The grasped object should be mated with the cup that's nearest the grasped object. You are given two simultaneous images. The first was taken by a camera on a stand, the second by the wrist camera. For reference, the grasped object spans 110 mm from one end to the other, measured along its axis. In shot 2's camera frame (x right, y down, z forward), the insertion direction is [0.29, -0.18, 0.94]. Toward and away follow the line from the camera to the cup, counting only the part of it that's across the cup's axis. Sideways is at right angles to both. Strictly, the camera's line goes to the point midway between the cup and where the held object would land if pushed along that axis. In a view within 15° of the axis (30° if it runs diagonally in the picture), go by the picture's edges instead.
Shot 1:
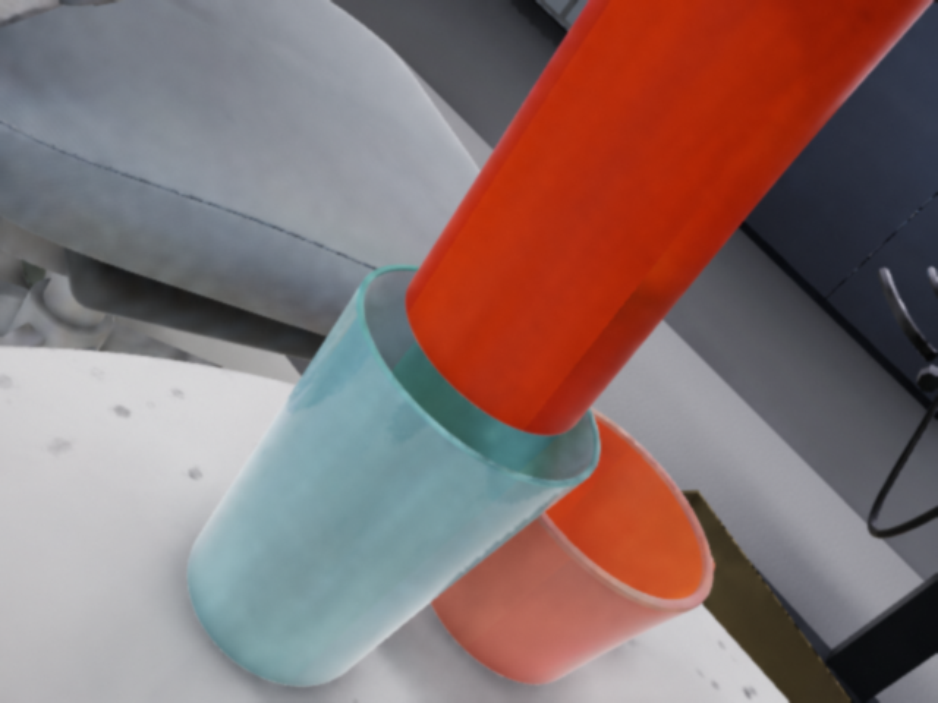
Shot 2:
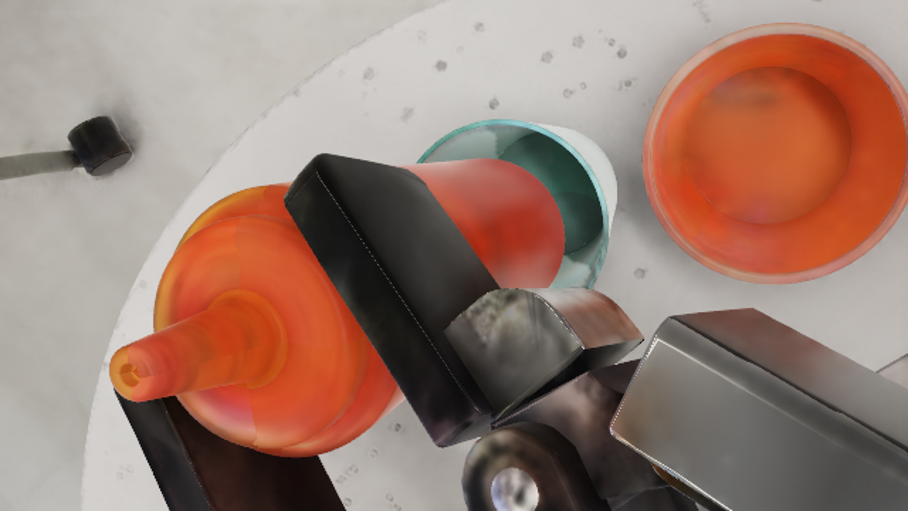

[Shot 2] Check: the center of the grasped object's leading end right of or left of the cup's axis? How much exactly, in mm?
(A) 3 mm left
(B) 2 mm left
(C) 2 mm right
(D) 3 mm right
B
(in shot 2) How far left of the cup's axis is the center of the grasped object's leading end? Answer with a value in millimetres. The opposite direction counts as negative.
2
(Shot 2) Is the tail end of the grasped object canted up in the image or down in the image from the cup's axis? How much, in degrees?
Down, 1 deg
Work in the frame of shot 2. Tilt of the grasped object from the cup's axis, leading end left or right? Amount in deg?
0 deg
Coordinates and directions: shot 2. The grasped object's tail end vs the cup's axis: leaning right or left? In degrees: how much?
0 deg
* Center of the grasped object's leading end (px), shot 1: x=491, y=354
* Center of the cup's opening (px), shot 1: x=485, y=367
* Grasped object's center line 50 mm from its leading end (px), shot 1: x=714, y=102
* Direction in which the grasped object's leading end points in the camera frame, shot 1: [-0.58, 0.67, 0.46]
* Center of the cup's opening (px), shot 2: x=498, y=230
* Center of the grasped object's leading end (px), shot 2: x=488, y=236
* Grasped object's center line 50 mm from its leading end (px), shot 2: x=410, y=290
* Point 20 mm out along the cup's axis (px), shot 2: x=474, y=246
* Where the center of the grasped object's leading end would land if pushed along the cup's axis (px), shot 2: x=491, y=234
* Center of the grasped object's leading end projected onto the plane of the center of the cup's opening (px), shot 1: x=479, y=368
